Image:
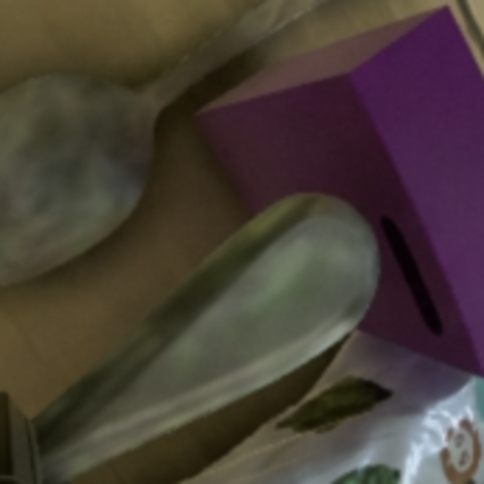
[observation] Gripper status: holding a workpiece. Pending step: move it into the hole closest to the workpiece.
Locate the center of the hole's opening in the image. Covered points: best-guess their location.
(413, 277)
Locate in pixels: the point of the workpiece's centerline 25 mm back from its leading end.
(253, 314)
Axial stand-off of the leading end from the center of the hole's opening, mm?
6.4 mm
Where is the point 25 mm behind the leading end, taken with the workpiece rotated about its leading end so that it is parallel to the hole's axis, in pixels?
(255, 314)
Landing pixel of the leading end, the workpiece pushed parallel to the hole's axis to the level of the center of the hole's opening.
(394, 207)
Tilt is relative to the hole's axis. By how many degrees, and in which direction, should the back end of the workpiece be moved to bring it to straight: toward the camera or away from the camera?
4.3°, toward the camera
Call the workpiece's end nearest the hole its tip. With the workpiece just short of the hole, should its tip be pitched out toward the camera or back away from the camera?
Back away from the camera
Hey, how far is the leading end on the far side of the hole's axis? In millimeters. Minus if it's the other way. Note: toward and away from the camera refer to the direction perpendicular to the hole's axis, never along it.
-11.1
